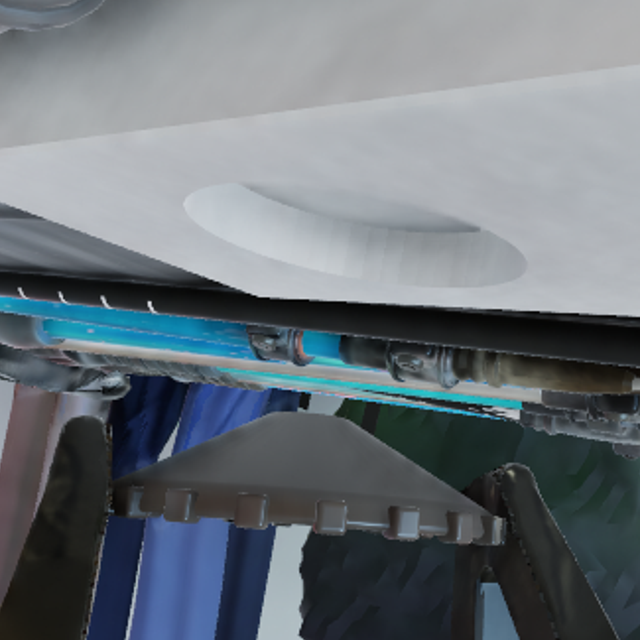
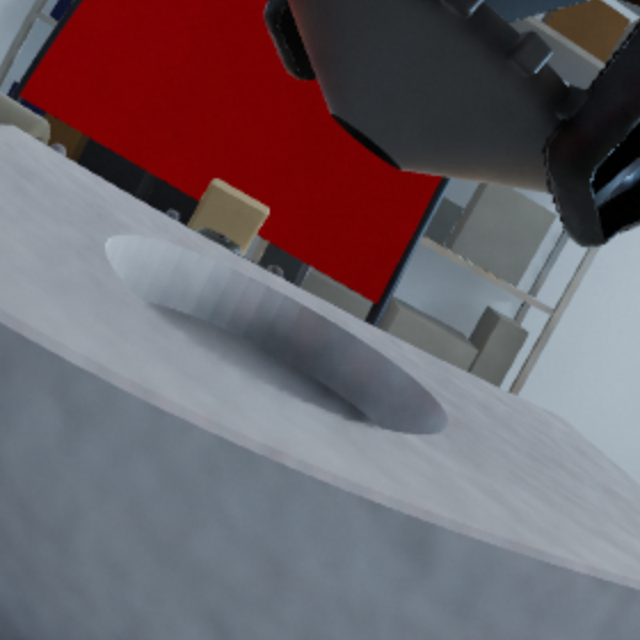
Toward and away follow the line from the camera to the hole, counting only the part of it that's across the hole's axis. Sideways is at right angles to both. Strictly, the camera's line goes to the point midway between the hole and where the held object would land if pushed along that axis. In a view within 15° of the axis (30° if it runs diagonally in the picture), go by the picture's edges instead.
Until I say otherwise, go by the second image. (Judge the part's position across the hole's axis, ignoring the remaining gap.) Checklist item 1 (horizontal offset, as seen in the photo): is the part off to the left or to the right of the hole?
Left
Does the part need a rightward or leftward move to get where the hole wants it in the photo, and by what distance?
Rightward, 1.6 mm
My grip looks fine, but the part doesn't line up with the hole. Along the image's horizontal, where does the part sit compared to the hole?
To the left of it.
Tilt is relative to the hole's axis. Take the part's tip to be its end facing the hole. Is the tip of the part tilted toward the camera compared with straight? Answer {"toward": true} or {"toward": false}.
{"toward": true}
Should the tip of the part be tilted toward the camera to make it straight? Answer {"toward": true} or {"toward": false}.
{"toward": false}
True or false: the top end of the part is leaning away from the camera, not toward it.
True
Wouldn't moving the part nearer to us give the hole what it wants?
Yes
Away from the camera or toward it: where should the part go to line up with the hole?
Toward it
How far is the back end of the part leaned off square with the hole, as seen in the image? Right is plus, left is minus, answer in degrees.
8°
